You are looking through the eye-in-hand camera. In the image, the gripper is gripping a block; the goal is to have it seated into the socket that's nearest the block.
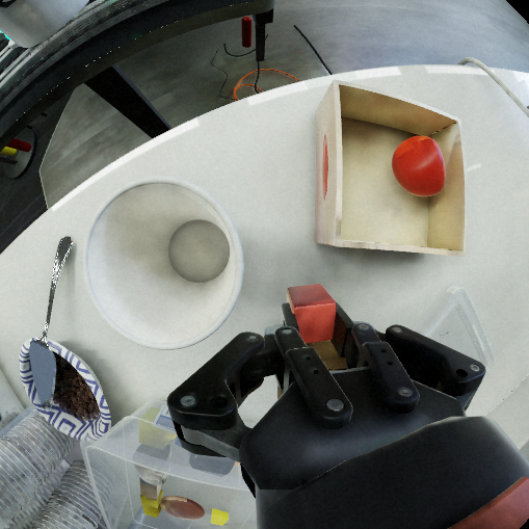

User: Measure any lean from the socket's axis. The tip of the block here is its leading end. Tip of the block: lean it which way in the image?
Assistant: Left
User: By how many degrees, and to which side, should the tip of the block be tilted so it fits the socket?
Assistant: 3° to the left
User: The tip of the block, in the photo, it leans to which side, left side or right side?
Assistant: right
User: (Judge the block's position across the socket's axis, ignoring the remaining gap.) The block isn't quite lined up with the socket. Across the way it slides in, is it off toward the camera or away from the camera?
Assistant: away
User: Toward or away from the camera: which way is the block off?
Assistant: Away from the camera
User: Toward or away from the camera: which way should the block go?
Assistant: Toward the camera
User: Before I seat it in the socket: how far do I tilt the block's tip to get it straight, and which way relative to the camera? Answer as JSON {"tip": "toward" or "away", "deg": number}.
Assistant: {"tip": "toward", "deg": 8}
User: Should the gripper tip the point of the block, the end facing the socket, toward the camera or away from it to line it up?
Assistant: Toward the camera
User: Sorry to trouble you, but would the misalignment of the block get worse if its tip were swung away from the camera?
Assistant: Yes
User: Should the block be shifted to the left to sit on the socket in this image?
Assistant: No
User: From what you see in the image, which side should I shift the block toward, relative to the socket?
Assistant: The right
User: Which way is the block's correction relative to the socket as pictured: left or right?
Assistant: Right
